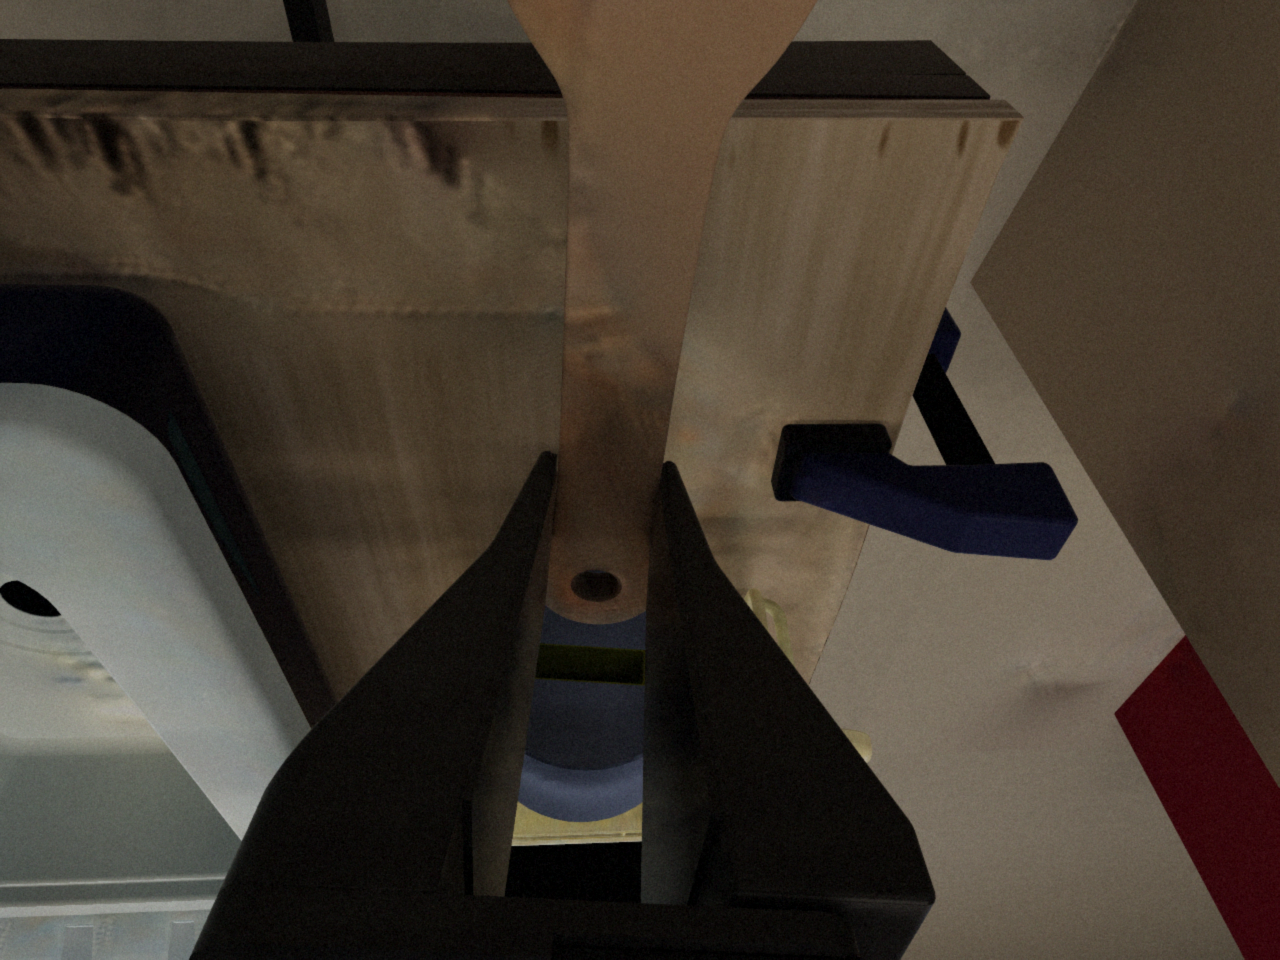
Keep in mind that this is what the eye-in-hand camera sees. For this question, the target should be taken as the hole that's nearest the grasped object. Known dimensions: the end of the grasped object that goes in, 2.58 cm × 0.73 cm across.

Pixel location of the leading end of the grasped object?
(593, 611)
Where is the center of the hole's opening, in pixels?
(587, 663)
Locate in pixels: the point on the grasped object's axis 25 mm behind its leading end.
(602, 531)
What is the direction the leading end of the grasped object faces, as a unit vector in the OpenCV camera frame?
[-0.11, 0.72, 0.69]
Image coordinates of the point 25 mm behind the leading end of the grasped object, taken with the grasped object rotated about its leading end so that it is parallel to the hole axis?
(600, 532)
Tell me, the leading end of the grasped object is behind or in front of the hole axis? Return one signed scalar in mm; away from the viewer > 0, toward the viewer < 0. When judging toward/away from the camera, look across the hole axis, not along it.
-6
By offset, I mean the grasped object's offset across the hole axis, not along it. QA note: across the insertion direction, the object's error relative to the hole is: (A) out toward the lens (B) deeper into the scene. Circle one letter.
A
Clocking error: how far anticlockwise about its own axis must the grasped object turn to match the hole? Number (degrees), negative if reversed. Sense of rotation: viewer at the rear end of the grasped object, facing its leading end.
0
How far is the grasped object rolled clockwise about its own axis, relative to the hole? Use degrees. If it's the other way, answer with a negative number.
0
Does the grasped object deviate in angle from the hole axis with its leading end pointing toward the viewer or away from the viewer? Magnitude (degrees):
1° toward
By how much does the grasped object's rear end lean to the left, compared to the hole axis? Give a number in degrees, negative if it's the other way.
-1
